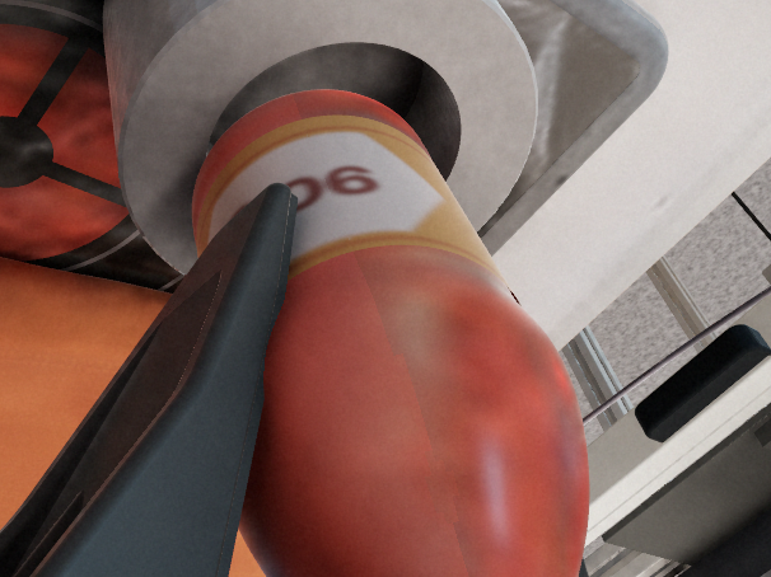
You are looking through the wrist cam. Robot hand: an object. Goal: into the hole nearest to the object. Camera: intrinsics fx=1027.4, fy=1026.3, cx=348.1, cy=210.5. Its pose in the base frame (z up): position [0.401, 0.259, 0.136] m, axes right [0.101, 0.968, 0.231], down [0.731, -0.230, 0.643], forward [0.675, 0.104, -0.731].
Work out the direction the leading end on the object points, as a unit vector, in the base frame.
[0.22, 0.01, -0.98]
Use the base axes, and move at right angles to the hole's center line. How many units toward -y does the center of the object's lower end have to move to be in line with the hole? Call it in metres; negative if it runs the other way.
-0.0046
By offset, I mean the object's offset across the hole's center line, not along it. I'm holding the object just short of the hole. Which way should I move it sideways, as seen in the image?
Right.
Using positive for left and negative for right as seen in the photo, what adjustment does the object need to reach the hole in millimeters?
-5.0 mm
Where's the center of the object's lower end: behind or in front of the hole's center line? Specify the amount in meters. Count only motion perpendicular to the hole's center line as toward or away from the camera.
Behind, 0.0028 m
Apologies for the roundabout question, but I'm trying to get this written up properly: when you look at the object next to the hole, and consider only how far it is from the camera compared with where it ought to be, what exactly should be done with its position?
Move it closer to the camera
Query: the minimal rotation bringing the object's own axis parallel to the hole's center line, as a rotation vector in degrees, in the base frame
[-1, 13, 0]
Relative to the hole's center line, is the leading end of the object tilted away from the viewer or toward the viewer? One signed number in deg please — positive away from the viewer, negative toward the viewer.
12.6
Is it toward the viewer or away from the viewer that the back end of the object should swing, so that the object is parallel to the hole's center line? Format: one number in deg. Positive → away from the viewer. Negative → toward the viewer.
12.6
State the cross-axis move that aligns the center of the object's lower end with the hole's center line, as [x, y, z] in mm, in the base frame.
[-3.4, 4.6, 0.0]
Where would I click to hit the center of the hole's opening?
(336,156)
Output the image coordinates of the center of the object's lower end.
(313,197)
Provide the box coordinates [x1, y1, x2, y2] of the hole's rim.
[205, 42, 461, 252]
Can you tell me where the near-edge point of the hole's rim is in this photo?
(302,51)
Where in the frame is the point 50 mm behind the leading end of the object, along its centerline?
(396,430)
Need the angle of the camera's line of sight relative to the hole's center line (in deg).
40.0 deg
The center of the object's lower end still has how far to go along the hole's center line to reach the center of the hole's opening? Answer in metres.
0.0037 m
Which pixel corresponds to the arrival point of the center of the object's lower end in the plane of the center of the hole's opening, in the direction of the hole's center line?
(308,181)
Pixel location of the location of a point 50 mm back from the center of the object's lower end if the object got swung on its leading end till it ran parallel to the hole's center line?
(411,499)
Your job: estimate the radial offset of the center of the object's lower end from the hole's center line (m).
0.0057 m
